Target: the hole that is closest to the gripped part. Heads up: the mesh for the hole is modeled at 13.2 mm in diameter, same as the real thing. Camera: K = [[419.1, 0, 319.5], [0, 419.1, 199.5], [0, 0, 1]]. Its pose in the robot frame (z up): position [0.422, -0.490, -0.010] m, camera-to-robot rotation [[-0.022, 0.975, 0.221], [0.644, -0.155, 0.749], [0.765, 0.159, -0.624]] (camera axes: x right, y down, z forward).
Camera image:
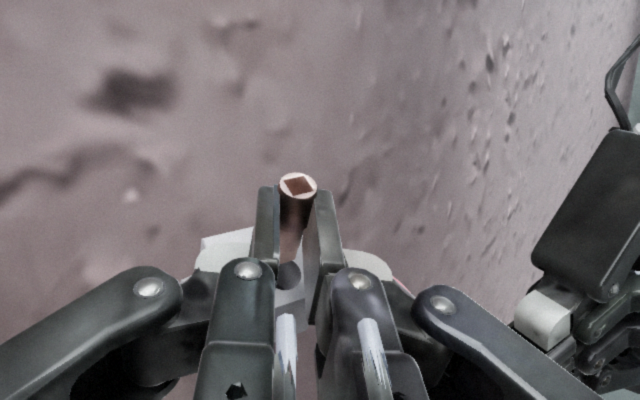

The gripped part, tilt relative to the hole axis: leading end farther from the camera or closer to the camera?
Closer

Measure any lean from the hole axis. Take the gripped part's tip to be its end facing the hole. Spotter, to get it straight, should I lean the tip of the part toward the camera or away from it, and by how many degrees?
Away from the camera, 3°

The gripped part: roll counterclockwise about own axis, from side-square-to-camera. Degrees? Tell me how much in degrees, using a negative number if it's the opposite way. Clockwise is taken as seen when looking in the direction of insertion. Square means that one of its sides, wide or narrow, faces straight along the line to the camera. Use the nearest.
34

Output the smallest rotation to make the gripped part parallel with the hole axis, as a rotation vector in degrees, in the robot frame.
[-2, 7, 1]

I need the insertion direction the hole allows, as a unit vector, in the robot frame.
[0.77, 0.28, -0.57]

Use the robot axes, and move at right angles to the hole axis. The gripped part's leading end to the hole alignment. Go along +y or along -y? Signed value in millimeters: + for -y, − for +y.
0.5

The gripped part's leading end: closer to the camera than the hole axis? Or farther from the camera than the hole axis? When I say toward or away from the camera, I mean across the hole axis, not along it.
Farther

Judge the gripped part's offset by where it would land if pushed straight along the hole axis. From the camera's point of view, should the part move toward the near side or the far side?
Toward the near side.

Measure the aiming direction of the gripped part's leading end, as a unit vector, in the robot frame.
[0.84, 0.29, -0.46]

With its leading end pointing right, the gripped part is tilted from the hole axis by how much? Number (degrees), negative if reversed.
6

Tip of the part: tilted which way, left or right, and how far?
6° to the right
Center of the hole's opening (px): [283, 273]
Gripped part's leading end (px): [283, 255]
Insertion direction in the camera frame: [-0.27, 0.62, 0.74]
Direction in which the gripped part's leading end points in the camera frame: [-0.19, 0.70, 0.69]
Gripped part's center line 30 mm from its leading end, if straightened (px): [304, 202]
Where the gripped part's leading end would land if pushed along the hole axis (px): [279, 266]
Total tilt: 7°
